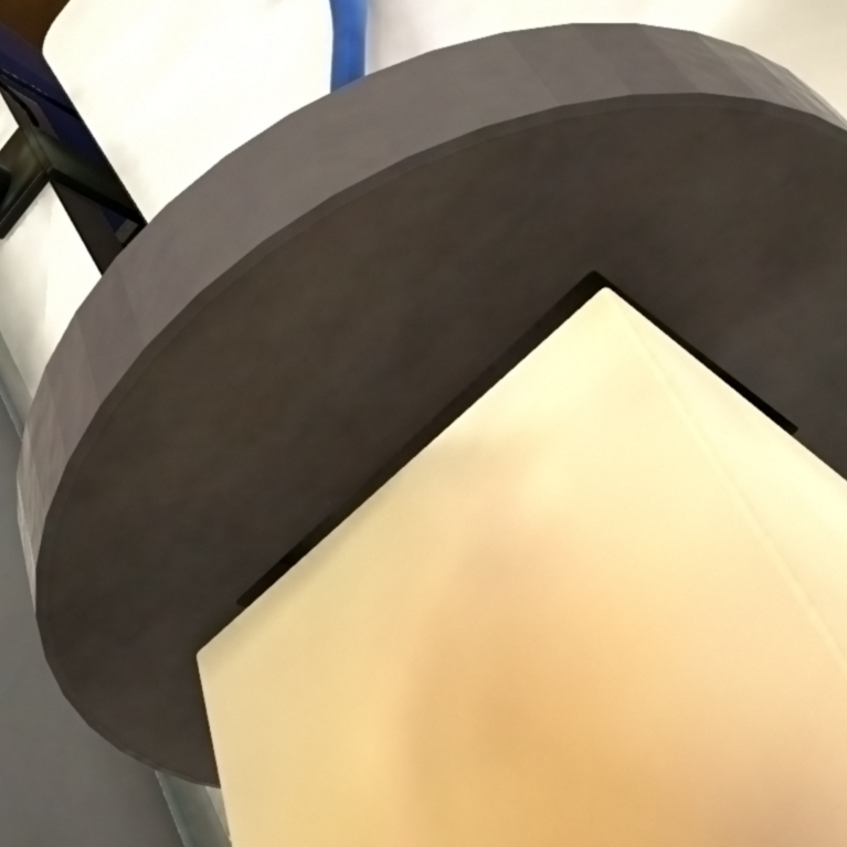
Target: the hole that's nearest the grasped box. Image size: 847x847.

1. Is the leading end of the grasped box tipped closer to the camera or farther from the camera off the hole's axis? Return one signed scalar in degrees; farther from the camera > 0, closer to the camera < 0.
4
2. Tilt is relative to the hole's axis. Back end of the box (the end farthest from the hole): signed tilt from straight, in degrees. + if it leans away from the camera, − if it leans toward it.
-4°
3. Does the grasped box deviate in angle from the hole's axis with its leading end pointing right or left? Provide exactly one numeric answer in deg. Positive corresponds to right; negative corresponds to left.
3
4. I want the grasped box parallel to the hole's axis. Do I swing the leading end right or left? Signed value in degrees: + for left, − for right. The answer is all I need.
3
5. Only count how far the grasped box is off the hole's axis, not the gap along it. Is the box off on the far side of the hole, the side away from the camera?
No
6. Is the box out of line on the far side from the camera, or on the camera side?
On the camera side, 17 mm.
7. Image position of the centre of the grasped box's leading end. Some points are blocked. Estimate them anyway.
(543, 562)
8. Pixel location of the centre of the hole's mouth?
(535, 510)
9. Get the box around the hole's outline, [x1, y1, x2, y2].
[232, 268, 800, 690]
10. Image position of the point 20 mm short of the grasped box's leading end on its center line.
(600, 687)
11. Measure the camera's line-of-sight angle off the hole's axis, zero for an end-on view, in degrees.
56
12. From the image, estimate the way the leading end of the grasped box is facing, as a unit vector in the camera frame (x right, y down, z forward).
[-0.32, -0.60, 0.74]
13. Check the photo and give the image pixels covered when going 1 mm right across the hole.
6.7
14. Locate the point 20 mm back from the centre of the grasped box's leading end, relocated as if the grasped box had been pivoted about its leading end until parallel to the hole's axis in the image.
(610, 689)
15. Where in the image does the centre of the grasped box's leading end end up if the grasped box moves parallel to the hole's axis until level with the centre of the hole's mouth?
(486, 456)
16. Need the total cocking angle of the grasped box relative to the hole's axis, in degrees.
5
